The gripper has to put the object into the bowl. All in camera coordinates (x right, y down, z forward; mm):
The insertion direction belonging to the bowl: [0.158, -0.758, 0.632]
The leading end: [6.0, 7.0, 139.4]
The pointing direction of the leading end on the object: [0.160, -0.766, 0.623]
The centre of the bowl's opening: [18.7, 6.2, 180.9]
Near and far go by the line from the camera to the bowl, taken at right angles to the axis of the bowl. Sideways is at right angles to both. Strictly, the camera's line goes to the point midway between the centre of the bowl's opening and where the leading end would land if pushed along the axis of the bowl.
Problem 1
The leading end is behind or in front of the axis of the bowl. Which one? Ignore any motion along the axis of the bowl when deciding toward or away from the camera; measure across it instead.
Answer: in front
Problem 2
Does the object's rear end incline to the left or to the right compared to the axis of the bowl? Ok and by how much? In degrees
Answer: 0.0 deg
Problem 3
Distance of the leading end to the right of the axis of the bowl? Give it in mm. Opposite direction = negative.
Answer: -9
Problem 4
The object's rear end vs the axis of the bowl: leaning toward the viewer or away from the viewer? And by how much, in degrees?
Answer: away, 0.7 deg
